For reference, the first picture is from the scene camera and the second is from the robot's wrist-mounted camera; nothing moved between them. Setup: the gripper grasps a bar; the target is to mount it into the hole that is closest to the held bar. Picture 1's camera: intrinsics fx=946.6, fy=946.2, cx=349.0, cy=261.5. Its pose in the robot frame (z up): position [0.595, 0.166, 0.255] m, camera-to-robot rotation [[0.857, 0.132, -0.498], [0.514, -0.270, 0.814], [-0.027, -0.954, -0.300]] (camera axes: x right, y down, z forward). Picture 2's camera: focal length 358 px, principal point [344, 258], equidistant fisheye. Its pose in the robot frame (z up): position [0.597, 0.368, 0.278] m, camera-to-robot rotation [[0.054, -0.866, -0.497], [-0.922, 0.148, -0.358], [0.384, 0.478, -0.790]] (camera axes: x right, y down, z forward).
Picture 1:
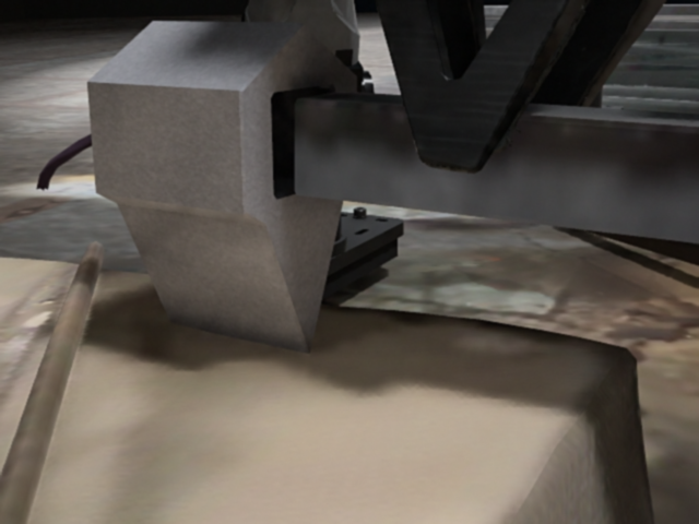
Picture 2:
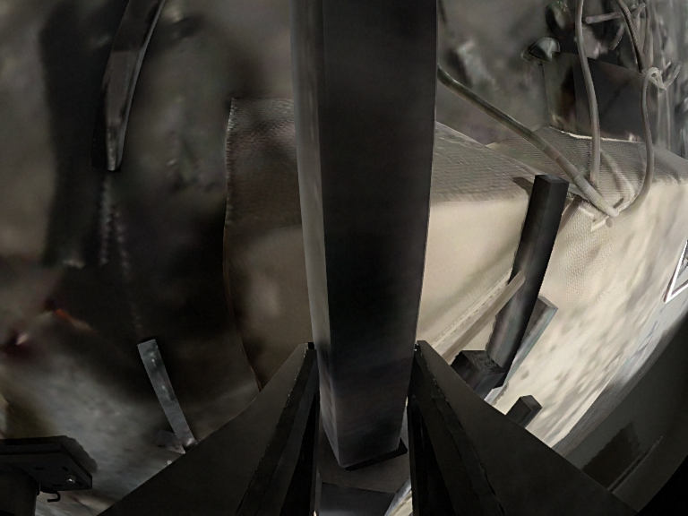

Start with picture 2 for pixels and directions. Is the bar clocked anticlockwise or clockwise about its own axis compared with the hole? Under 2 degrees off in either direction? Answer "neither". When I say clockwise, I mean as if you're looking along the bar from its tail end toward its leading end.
neither

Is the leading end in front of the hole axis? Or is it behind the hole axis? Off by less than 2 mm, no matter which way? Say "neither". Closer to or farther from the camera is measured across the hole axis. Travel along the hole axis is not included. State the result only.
neither

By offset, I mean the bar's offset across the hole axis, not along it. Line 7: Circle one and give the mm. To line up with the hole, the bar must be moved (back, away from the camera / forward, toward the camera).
Back, away from the camera, 1.0 mm

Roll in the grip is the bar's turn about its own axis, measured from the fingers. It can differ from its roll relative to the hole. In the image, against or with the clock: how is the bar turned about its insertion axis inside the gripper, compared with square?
against the clock

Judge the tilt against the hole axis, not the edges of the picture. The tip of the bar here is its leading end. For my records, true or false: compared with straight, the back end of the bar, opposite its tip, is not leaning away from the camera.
True

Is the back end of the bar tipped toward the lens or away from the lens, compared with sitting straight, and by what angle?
Toward the lens, 2°
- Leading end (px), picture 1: [319, 141]
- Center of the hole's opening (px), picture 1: [305, 140]
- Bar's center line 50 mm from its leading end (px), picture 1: [553, 163]
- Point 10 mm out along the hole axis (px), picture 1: [345, 143]
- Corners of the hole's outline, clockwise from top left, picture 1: [270, 92], [335, 83], [336, 181], [273, 200]
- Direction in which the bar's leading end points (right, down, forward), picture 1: [-0.89, -0.13, 0.43]
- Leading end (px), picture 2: [360, 436]
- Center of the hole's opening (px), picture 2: [366, 438]
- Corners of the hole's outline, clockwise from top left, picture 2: [325, 423], [383, 407], [409, 452], [347, 472]
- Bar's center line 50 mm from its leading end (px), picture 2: [361, 332]
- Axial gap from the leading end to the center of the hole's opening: 1.7 mm
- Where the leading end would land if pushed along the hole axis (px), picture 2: [359, 439]
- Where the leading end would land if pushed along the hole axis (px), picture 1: [312, 141]

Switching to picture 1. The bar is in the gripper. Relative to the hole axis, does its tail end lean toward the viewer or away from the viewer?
Away

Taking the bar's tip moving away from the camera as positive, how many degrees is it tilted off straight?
-6°
